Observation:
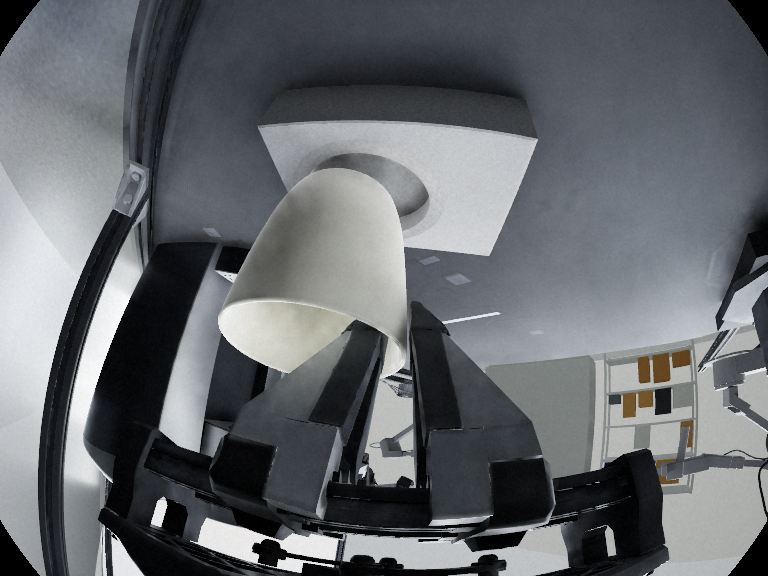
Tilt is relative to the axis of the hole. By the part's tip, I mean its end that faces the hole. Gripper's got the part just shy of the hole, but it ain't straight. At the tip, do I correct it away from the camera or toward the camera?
Toward
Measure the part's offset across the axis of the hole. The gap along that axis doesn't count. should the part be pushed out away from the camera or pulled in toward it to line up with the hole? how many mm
pulled in toward the camera, 6.4 mm
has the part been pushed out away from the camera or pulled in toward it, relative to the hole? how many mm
pushed out away from the camera, 6.4 mm
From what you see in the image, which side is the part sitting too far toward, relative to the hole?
The left
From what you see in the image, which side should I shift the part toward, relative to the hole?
The right
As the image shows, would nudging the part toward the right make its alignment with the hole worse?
No
